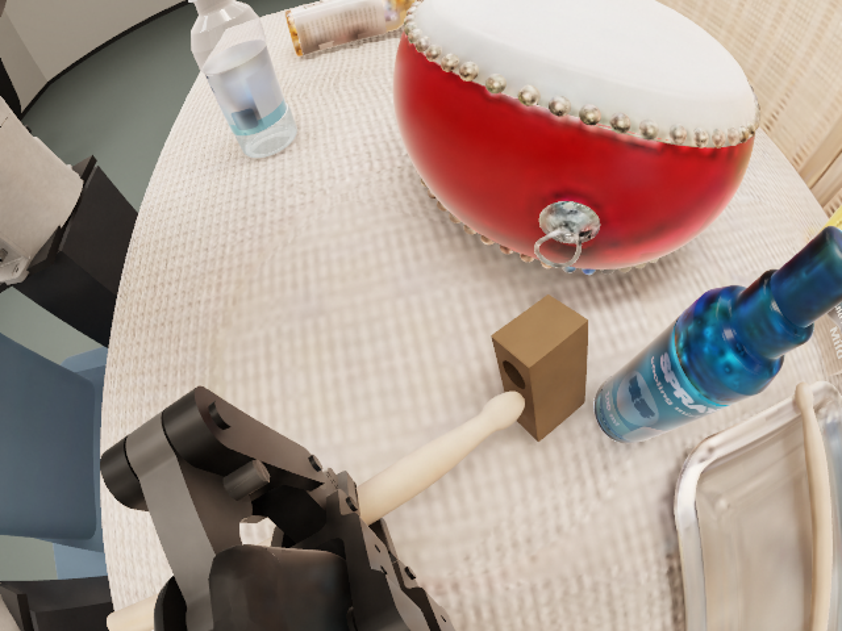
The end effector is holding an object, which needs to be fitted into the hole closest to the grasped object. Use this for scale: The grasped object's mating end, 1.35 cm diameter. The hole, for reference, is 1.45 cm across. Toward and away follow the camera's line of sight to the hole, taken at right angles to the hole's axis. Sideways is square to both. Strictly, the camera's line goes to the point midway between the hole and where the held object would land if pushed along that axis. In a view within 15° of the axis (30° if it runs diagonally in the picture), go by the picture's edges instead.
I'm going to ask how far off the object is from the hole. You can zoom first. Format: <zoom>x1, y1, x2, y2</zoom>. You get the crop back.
<zoom>400, 310, 590, 500</zoom>
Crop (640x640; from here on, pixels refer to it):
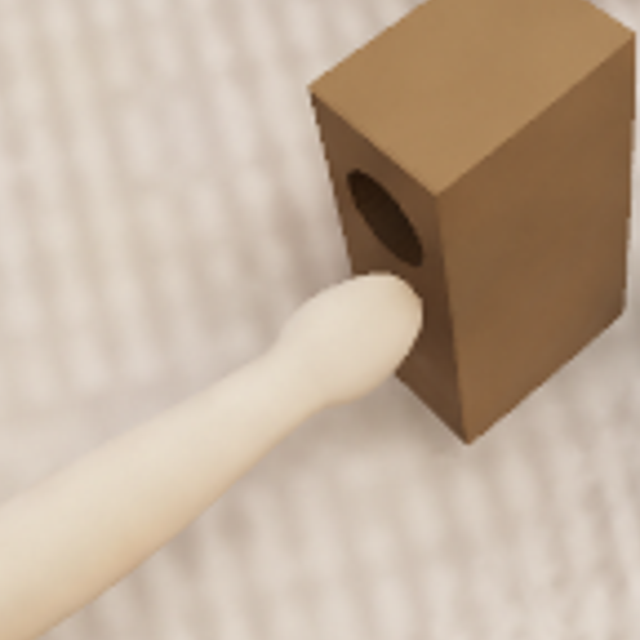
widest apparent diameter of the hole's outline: 117 px
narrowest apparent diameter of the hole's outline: 37 px
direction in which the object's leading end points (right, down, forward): [0.82, -0.53, 0.22]
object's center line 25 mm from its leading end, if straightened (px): (248, 414)
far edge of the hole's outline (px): (371, 231)
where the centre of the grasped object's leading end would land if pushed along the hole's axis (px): (426, 280)
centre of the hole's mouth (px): (385, 219)
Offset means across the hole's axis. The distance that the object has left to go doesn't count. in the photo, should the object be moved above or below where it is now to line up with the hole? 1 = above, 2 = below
1
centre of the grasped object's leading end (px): (410, 292)
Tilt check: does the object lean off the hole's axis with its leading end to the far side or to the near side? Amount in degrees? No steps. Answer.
1° to the far side
